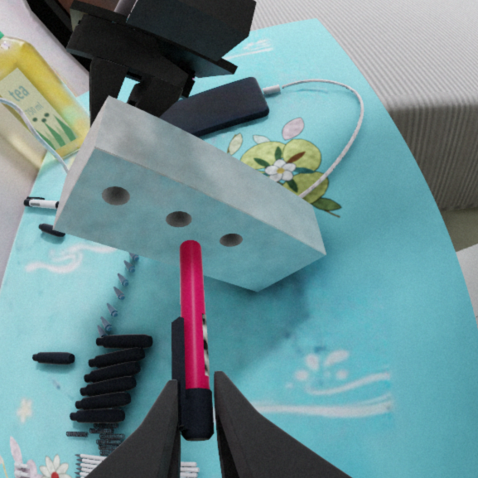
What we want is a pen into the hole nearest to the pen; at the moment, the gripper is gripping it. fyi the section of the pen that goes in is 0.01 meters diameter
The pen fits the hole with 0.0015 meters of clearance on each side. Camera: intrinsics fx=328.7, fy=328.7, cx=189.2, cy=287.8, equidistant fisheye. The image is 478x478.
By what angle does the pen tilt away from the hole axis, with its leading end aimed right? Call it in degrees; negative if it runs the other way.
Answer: 0
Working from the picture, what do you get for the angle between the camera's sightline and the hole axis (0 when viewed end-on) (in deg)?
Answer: 52 degrees
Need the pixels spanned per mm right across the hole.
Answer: 2.0
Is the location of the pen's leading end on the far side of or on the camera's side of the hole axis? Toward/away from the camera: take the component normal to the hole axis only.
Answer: camera's side
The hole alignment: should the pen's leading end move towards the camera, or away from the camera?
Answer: away
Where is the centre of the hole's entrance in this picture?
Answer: (178, 219)
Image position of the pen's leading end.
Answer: (190, 246)
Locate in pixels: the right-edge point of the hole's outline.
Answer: (192, 219)
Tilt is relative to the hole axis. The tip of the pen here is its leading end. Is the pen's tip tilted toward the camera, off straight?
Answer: No.
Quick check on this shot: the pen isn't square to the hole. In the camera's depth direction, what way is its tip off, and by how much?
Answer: Away from the camera, 8°
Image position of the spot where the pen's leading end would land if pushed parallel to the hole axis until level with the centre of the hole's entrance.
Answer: (189, 216)
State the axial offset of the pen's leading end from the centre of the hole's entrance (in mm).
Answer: 17.4 mm
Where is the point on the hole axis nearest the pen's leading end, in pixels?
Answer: (179, 249)
